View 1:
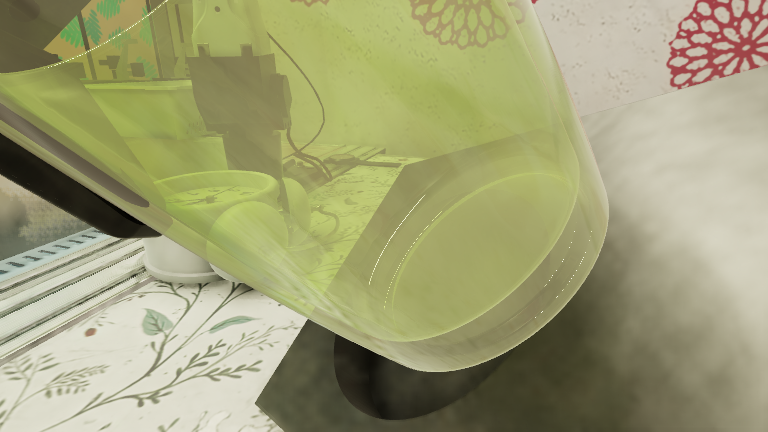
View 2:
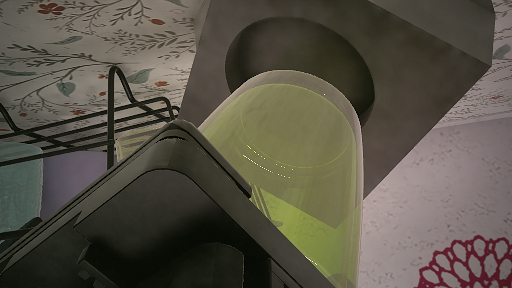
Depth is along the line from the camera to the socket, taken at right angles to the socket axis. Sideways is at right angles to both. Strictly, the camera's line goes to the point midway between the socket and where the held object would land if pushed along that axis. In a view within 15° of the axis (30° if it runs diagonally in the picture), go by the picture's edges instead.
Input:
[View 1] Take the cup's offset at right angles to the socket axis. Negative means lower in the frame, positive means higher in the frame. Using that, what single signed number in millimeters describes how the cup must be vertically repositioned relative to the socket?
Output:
-14.8 mm
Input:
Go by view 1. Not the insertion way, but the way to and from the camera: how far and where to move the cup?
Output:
11.4 mm farther from the camera
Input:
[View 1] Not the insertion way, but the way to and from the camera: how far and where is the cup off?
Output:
11.4 mm too close to the camera
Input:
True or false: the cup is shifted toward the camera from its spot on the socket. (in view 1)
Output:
True
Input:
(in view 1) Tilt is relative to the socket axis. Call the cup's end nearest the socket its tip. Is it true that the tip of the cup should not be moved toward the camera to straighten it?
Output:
Yes
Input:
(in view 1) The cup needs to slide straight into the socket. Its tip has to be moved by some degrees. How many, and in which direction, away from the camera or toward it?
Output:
4 degrees, away from the camera.
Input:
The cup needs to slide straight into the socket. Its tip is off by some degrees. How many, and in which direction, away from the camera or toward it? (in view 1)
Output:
4 degrees, toward the camera.
